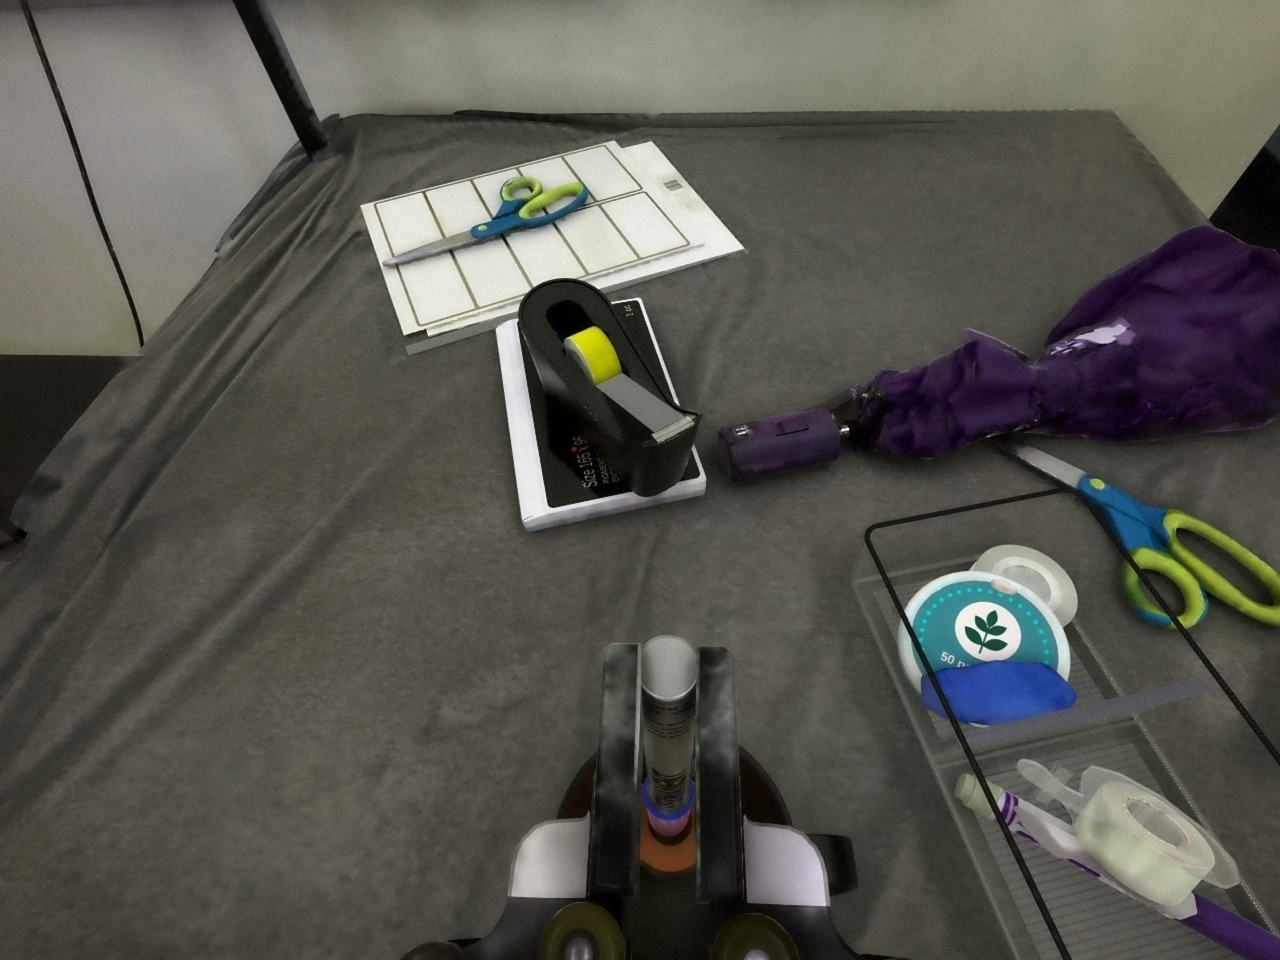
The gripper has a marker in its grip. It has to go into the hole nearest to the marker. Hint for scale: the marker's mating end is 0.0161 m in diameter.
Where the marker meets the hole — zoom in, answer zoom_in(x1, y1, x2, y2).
zoom_in(610, 730, 730, 850)
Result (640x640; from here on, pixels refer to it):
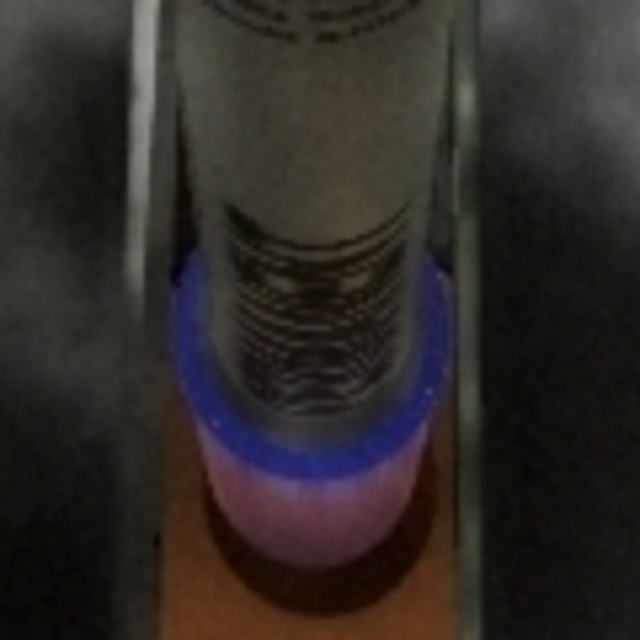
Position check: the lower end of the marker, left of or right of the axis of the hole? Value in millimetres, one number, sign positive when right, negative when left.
-1
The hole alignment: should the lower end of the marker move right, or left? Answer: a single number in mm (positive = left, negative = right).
-1
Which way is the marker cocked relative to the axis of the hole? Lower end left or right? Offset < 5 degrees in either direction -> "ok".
ok
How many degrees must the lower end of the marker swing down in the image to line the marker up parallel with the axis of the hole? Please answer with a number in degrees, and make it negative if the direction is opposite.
0
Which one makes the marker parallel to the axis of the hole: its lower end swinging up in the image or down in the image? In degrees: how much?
0 degrees
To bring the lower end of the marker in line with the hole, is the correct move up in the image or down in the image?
Down
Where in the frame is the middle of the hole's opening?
(319, 481)
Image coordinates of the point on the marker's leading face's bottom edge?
(314, 568)
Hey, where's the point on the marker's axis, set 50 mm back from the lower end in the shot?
(311, 316)
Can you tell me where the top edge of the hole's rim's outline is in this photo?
(316, 350)
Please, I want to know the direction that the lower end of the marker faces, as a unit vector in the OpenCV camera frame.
[0.04, 0.59, 0.81]
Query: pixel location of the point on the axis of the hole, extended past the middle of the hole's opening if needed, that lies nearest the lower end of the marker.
(319, 478)
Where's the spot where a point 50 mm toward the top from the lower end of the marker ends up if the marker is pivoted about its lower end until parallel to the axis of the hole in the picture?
(314, 315)
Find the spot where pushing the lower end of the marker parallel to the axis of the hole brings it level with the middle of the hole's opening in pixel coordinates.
(311, 450)
